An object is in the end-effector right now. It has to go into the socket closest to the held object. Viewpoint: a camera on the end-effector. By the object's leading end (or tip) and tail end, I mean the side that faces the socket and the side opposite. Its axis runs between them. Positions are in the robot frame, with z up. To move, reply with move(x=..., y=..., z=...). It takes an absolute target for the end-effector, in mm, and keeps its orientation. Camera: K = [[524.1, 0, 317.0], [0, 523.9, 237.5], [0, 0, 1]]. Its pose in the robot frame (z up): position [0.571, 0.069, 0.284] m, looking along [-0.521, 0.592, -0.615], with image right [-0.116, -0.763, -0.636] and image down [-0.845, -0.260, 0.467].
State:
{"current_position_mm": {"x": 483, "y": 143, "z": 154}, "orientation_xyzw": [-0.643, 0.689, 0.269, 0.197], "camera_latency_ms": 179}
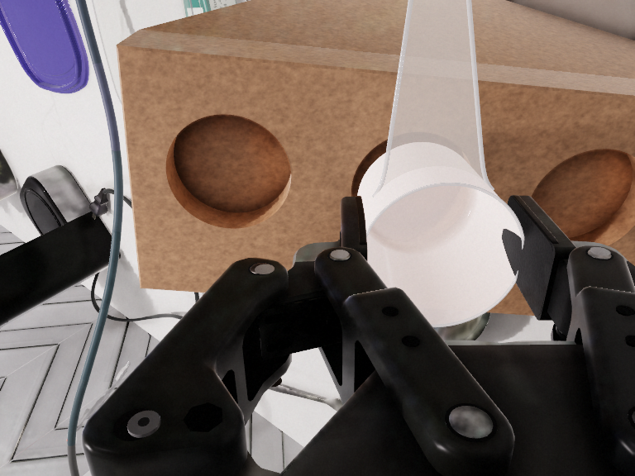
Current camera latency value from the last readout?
179 ms
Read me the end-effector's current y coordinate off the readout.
143 mm
